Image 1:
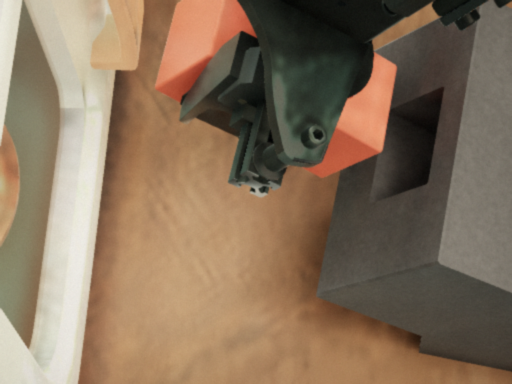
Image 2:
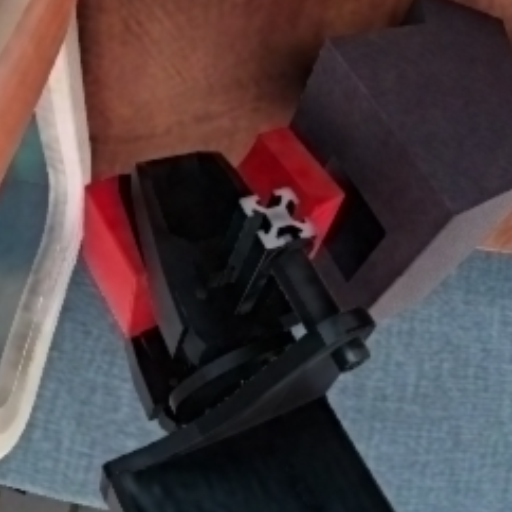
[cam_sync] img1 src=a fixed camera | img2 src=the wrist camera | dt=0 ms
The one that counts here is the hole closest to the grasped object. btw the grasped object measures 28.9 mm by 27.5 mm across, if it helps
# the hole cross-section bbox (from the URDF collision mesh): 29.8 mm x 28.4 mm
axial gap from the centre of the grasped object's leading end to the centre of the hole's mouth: 11 mm
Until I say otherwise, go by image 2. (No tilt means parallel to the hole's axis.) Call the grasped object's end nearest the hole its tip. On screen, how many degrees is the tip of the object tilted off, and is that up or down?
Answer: 3°, up
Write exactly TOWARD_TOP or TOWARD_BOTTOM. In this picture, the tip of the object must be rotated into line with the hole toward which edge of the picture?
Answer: TOWARD_BOTTOM
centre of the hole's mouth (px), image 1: (406, 146)
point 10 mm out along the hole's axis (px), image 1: (377, 133)
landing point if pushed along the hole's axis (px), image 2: (330, 183)
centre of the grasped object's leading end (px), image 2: (300, 193)
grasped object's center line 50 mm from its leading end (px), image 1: (220, 44)
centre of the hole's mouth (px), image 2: (340, 220)
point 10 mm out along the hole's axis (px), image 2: (313, 231)
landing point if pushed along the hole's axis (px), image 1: (389, 135)
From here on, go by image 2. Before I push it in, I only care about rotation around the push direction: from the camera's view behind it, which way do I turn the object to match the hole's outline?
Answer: Clockwise
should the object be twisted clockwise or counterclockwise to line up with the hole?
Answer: clockwise
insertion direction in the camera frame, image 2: [0.84, -0.22, 0.51]
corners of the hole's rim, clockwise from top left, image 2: (332, 152), (387, 233), (347, 283), (302, 209)
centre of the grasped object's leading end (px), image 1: (359, 123)
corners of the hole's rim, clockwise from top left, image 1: (385, 111), (444, 85), (427, 183), (368, 204)
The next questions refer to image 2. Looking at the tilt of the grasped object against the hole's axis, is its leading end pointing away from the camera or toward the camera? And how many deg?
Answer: away, 5°
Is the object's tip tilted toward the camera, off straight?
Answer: No.
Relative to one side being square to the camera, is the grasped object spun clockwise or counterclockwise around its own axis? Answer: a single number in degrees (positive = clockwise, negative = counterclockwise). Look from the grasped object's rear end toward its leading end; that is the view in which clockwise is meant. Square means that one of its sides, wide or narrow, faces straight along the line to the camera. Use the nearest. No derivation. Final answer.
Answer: -30
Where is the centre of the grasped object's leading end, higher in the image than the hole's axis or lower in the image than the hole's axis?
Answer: higher
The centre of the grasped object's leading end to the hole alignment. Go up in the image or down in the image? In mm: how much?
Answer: down, 11 mm
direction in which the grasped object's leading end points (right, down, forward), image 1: [0.79, 0.40, 0.46]
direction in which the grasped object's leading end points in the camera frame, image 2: [0.78, -0.23, 0.58]
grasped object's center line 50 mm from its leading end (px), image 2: (141, 252)
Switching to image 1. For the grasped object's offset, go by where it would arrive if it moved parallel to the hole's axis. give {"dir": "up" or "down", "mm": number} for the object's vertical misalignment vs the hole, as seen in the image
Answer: {"dir": "up", "mm": 1}
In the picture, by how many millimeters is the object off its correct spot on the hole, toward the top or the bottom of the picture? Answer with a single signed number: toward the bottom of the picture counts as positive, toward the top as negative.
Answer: -1 mm
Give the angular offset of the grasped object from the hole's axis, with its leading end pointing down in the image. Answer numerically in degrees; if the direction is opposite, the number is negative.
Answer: +5
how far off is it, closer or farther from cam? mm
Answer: farther, 11 mm
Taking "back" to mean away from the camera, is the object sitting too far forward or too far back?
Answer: too far back
